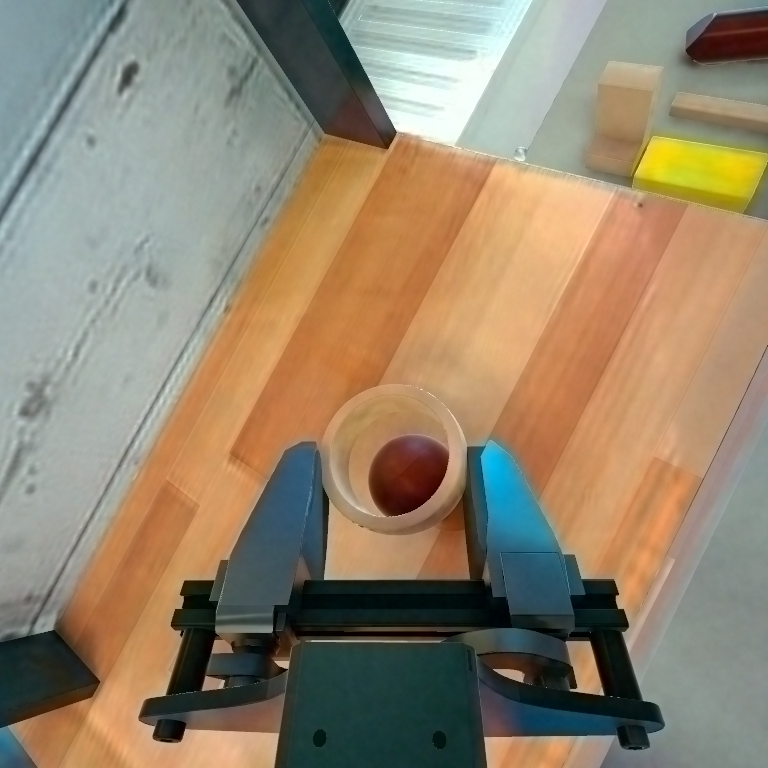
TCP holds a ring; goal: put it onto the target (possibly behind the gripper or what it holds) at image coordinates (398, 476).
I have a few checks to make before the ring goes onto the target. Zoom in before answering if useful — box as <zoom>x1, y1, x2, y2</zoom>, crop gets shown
<zoom>340, 360, 570, 590</zoom>
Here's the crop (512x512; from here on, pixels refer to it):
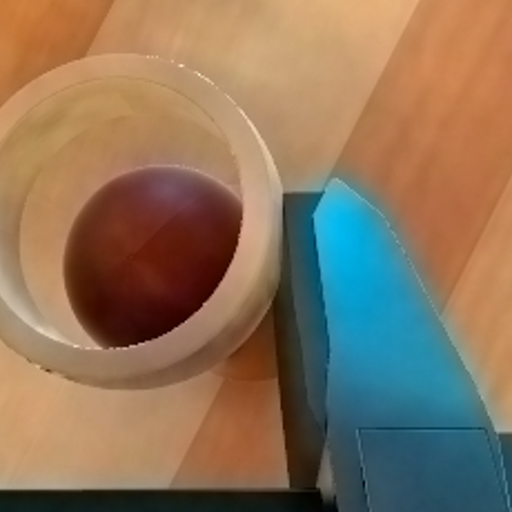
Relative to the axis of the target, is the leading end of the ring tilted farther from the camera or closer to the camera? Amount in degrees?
Farther, 3°
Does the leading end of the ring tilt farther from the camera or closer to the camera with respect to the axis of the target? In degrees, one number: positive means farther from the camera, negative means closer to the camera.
3
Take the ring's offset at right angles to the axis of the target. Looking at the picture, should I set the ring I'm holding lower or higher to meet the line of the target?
lower
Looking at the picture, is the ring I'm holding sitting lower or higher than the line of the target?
higher
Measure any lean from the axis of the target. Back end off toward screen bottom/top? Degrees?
Toward screen top, 8°
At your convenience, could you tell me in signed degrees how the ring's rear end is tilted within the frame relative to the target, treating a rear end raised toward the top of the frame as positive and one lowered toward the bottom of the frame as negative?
+8°
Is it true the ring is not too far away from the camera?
Yes
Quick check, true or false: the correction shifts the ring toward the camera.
False
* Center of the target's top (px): [130, 260]
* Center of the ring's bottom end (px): [136, 232]
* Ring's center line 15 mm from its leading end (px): [106, 208]
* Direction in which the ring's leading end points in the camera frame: [0.28, 0.35, 0.90]
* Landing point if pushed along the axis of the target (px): [145, 235]
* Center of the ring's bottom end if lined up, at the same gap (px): [121, 258]
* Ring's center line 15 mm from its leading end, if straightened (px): [98, 223]
